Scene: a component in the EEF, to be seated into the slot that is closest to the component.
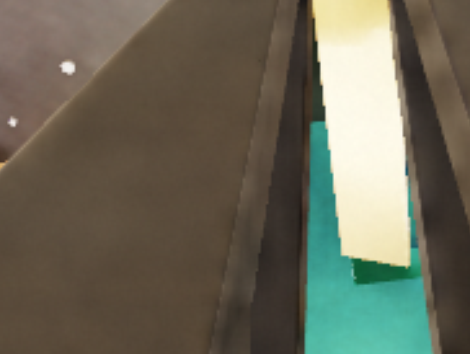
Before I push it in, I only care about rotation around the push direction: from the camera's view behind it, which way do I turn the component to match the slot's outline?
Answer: Counterclockwise
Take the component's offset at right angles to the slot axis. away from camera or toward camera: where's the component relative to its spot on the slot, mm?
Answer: toward camera, 1.5 mm
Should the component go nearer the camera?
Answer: No
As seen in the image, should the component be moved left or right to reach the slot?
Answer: Right
